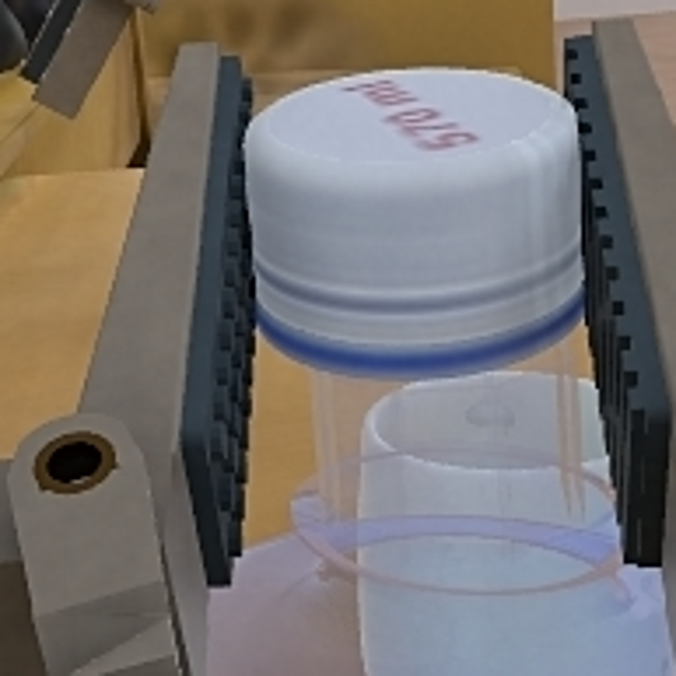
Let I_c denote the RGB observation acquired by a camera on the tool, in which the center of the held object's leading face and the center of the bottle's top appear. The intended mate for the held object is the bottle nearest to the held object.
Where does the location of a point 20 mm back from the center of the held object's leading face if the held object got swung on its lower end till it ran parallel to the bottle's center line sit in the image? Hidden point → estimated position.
(408, 114)
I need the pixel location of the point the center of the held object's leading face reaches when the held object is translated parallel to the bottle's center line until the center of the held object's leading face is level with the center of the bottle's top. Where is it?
(423, 340)
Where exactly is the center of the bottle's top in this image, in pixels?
(440, 348)
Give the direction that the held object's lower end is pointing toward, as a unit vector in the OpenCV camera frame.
[0.07, 0.94, 0.35]
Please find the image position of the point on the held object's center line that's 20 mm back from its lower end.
(409, 121)
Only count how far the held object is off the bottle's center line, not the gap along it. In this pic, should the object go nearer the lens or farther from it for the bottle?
Nearer
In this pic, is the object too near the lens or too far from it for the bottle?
Too far
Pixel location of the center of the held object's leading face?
(421, 306)
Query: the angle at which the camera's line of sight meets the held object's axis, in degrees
65°
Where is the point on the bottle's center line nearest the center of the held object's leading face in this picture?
(438, 313)
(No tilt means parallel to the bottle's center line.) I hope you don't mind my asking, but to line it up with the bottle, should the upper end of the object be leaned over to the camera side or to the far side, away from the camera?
Far side
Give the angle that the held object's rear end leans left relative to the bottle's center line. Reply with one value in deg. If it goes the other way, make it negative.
0
